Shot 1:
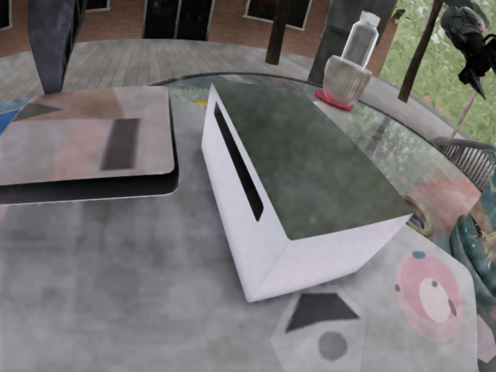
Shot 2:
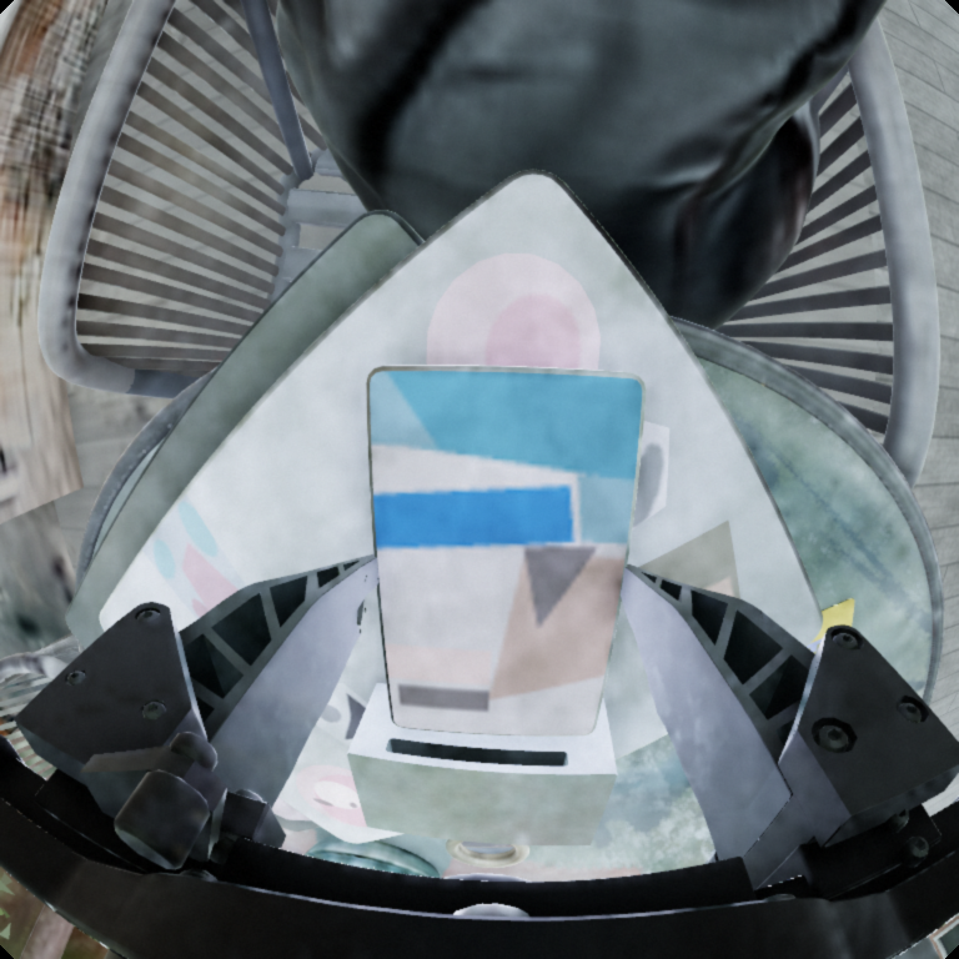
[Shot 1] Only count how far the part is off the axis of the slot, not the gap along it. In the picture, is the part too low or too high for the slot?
It's too high in the picture.
